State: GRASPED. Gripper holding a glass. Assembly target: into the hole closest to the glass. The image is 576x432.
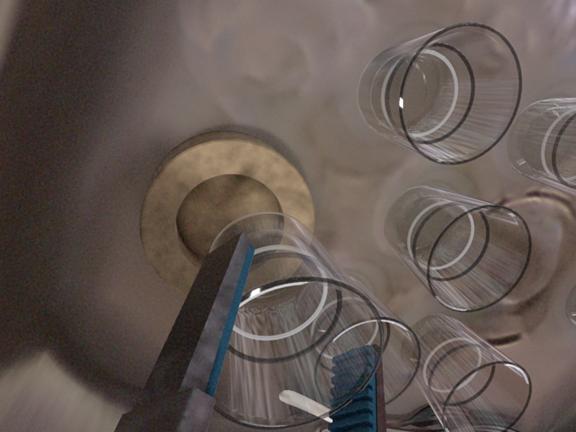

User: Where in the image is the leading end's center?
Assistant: (263, 260)

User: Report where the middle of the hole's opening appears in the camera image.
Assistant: (231, 227)

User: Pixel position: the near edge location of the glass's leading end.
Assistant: (247, 212)

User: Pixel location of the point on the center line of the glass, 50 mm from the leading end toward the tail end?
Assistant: (287, 337)

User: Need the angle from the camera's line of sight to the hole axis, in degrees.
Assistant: 20°

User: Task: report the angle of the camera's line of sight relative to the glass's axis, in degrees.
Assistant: 31°

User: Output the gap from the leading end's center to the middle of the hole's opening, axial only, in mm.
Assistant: 25 mm

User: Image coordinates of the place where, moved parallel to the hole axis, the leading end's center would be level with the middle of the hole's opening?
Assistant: (254, 239)

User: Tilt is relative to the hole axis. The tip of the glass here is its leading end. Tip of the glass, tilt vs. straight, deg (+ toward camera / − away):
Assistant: 5°

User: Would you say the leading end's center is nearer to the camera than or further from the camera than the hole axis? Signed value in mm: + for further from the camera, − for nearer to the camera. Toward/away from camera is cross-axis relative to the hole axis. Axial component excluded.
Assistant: 10

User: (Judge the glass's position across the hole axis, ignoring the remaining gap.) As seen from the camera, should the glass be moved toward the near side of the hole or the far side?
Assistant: near

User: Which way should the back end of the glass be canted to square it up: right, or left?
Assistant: It should be canted right.

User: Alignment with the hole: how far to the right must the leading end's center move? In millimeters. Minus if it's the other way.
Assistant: -9

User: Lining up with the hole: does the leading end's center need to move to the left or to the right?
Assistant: left
